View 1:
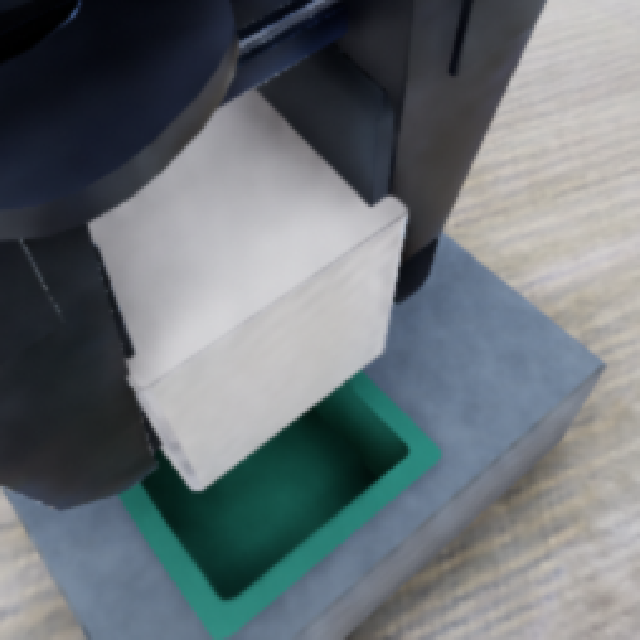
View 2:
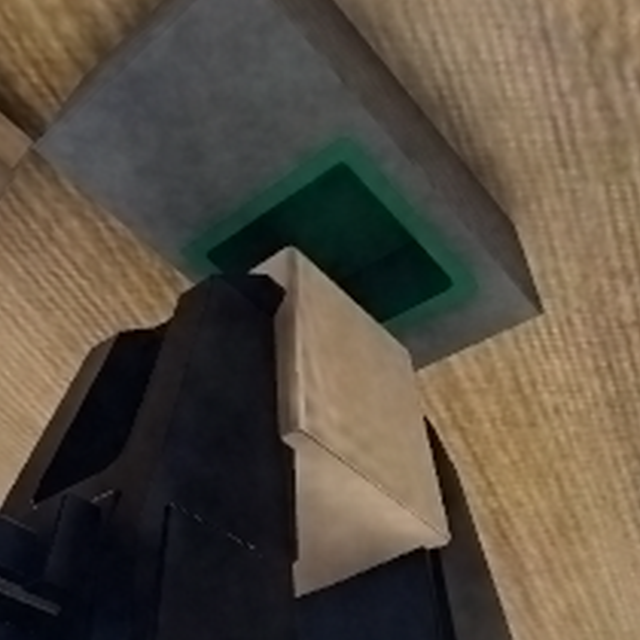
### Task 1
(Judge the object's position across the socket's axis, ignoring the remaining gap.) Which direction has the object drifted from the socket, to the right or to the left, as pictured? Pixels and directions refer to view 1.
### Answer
It has drifted to the left.
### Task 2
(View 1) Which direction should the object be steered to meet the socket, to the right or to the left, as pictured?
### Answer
It should be steered to the right.
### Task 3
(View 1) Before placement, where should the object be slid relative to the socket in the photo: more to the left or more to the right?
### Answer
It should be slid more to the right.
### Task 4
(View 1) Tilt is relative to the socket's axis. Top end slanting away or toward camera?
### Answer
toward
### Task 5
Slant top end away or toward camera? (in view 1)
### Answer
away
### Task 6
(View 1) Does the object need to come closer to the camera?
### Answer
Yes.
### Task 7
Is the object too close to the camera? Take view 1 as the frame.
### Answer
No.
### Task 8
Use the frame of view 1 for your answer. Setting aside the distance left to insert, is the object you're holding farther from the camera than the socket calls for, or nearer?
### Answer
Farther
